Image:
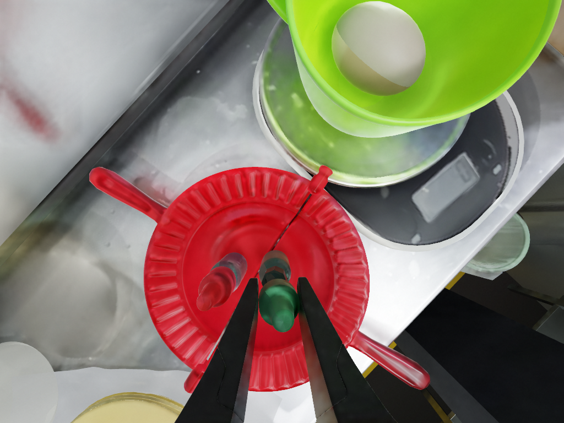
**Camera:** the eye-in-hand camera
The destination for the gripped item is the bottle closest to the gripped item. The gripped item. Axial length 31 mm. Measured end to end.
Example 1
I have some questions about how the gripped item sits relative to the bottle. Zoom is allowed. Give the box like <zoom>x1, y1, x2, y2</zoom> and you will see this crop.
<zoom>230, 260, 330, 360</zoom>
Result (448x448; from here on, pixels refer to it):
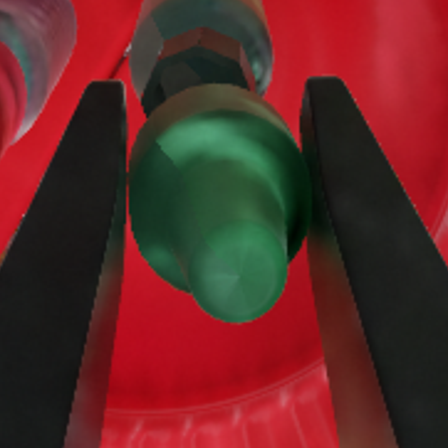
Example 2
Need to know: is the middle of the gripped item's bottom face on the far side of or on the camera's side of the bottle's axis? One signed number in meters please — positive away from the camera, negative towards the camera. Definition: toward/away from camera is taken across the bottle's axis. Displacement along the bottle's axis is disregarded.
+0.0013
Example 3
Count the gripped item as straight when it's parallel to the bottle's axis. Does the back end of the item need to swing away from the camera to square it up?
Yes
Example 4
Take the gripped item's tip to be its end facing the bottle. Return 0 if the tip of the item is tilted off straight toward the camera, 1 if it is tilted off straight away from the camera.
1
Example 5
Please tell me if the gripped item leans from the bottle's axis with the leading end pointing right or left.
left
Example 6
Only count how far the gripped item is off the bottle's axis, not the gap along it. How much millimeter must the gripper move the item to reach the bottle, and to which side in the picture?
3.2 mm to the left
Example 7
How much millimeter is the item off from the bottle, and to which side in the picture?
3.2 mm to the right
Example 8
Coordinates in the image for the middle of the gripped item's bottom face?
[213, 166]
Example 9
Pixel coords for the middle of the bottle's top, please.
[197, 102]
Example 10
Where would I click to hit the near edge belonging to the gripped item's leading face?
[224, 79]
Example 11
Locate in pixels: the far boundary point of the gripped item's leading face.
[201, 255]
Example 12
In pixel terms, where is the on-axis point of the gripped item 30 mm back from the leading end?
[222, 268]
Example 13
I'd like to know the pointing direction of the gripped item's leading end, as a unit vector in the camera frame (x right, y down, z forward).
[-0.05, 0.09, 0.99]
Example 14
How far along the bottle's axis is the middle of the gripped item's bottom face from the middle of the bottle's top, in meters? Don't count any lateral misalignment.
0.0188 m
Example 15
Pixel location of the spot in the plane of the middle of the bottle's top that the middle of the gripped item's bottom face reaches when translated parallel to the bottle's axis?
[218, 114]
